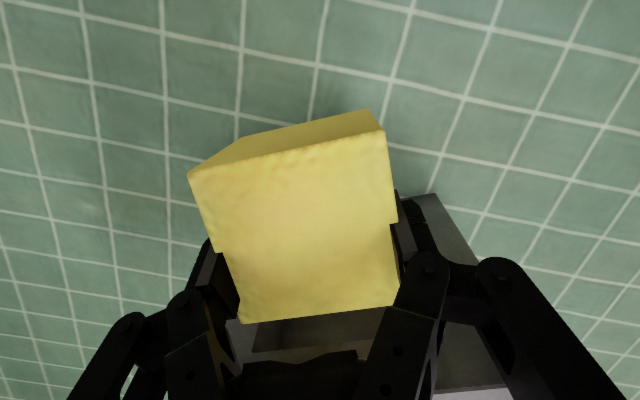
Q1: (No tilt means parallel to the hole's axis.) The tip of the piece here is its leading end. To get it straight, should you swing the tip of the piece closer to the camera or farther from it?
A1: farther

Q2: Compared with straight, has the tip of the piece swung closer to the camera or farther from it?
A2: closer

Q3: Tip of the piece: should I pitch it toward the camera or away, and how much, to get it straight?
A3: Away, 6°

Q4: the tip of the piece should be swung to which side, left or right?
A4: right
